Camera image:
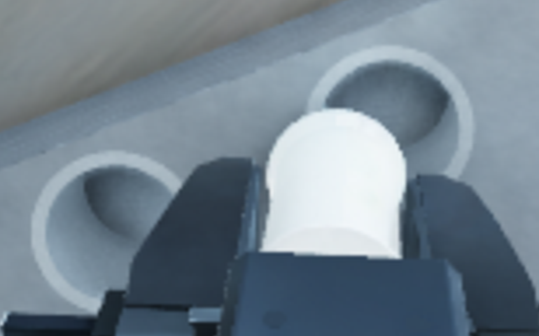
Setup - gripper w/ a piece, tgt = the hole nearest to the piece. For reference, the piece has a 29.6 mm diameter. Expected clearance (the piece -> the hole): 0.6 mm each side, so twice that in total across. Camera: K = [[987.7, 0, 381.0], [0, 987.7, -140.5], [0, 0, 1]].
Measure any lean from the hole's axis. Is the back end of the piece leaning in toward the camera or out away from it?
away

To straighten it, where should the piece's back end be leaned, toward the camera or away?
It should be leaned toward the camera.

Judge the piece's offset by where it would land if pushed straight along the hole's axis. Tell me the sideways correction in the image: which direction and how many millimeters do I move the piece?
Right, 11 mm

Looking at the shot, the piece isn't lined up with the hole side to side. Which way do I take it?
Right

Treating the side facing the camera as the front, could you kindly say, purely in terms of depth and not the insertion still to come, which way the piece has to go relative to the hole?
Toward the front

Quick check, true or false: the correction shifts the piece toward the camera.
True
